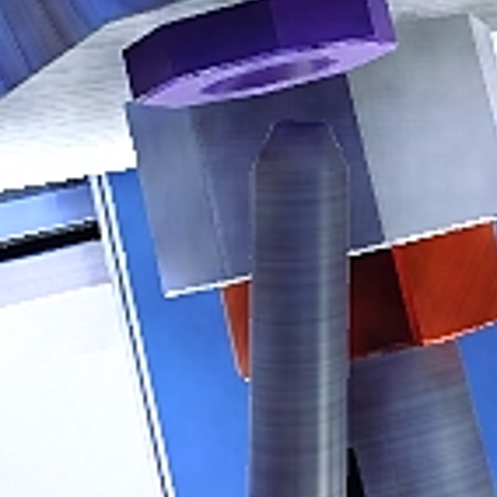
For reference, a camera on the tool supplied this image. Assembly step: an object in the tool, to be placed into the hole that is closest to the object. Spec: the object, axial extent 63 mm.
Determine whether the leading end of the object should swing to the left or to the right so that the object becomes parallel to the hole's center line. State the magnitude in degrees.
Left, 13.4°
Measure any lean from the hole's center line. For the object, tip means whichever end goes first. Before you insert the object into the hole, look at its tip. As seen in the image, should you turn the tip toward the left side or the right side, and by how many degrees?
The left side, 13.4 degrees
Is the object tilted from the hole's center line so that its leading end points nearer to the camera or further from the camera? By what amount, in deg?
Nearer, 6.0°
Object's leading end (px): (301, 120)
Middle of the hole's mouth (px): (268, 76)
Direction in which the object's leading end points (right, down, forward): [0.01, -1.00, 0.04]
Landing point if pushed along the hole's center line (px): (290, 71)
